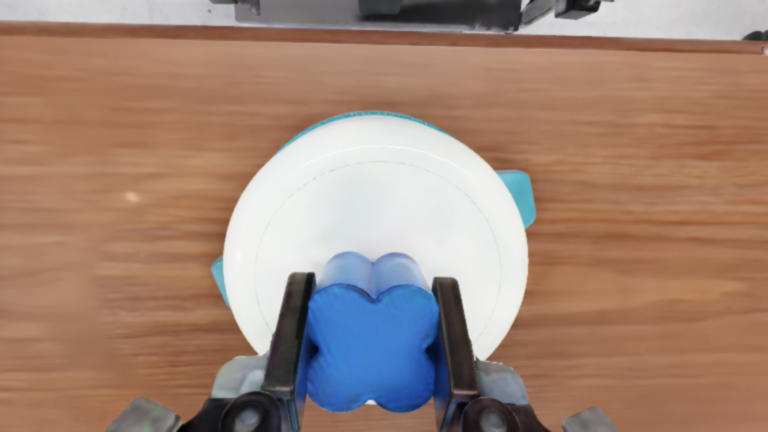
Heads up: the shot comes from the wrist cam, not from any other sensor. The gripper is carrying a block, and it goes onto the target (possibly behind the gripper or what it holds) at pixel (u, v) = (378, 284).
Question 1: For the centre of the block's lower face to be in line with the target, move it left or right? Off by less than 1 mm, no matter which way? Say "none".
Right

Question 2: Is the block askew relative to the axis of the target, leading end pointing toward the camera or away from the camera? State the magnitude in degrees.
Away, 9°

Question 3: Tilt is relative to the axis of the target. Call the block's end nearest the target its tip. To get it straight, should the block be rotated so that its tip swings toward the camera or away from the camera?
Toward the camera

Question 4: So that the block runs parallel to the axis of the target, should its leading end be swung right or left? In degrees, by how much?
0°

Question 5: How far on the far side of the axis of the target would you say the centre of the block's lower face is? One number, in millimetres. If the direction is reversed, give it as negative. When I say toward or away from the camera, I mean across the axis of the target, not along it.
+4.5

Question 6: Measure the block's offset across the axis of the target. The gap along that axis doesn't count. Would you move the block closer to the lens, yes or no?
Yes
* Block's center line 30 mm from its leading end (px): x=372, y=334
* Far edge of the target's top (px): x=387, y=405
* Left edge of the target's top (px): x=230, y=295
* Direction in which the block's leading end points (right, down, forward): [-0.04, -0.13, 0.99]
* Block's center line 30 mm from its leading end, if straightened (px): x=374, y=348
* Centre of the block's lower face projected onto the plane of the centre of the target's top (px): x=371, y=295
